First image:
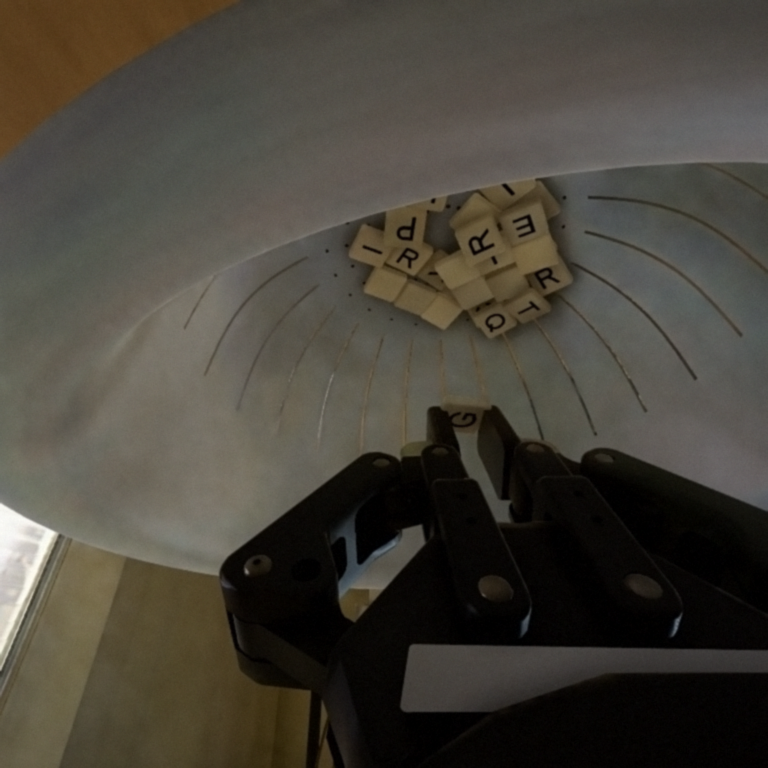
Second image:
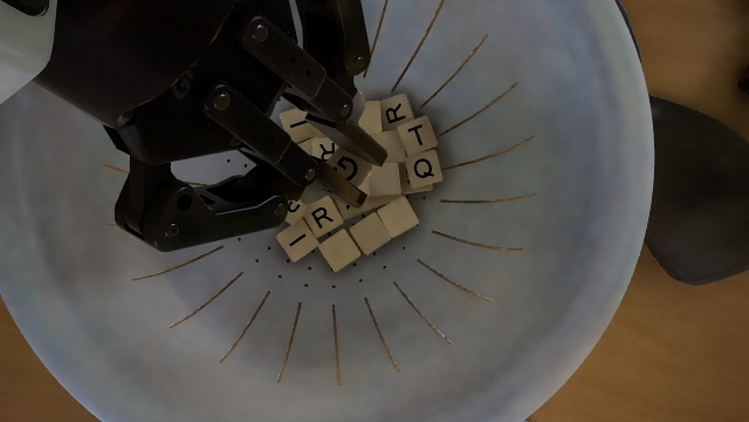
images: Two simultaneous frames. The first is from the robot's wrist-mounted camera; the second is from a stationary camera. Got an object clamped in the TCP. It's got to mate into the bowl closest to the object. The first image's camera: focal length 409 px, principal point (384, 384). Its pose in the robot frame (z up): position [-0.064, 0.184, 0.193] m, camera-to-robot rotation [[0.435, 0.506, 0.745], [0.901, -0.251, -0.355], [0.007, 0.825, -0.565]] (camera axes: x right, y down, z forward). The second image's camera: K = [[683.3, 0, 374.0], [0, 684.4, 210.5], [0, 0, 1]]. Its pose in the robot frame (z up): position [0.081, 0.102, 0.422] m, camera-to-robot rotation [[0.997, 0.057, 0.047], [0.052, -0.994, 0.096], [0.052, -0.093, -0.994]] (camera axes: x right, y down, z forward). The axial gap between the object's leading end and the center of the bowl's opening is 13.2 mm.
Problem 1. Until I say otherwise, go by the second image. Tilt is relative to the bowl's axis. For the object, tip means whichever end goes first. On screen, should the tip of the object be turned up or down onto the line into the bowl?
up

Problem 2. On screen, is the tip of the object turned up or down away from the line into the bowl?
down

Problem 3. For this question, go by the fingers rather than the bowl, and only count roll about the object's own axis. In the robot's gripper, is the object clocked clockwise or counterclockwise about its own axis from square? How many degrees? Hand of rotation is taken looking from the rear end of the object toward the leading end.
12 deg clockwise

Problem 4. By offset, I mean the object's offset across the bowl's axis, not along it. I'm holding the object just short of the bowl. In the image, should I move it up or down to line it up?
up

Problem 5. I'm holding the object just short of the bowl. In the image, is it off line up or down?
down

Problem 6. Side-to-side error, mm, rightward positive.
10.6 mm

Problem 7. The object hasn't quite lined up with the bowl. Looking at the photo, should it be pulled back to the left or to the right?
It should be pulled back to the left.
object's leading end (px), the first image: (460, 410)
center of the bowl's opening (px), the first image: (459, 368)
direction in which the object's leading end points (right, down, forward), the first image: [-0.01, -0.76, 0.65]
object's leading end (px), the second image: (346, 171)
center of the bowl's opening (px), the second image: (324, 165)
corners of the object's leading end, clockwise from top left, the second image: (344, 143), (375, 169), (348, 200), (317, 174)
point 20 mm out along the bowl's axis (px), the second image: (323, 158)
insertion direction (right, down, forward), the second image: [-0.05, 0.09, 0.99]
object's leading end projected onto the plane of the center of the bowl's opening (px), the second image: (346, 175)
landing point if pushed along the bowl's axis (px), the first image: (457, 384)

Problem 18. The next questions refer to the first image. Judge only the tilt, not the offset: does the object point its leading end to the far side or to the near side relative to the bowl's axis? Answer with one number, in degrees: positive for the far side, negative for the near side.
6

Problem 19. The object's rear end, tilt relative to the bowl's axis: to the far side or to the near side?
near side
